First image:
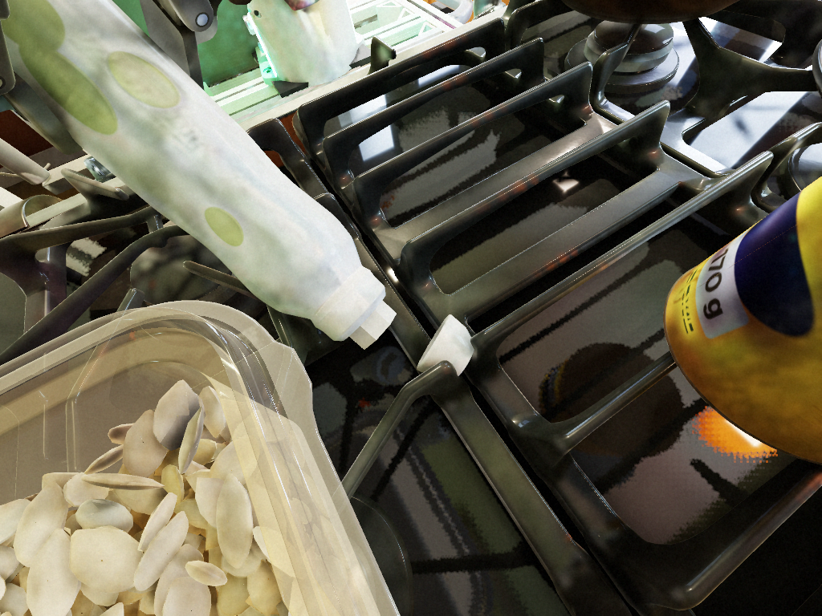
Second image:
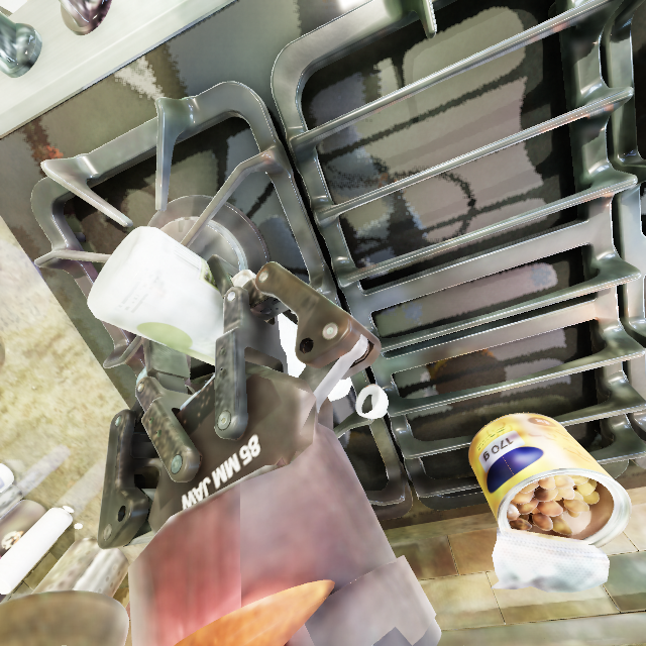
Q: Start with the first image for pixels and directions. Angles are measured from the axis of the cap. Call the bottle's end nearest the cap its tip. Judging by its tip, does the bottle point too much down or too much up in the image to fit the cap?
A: down

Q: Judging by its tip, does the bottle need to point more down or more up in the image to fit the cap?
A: up

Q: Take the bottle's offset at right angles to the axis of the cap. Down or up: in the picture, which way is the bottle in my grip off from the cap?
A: down

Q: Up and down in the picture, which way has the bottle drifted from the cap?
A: Down

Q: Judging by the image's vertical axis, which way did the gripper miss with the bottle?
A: Down

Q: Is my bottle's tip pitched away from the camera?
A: Yes.

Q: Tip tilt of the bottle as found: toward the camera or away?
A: As found, the tip is tilted 16° away from the camera.

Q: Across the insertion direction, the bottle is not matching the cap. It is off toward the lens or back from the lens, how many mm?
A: Back from the lens, 7 mm.
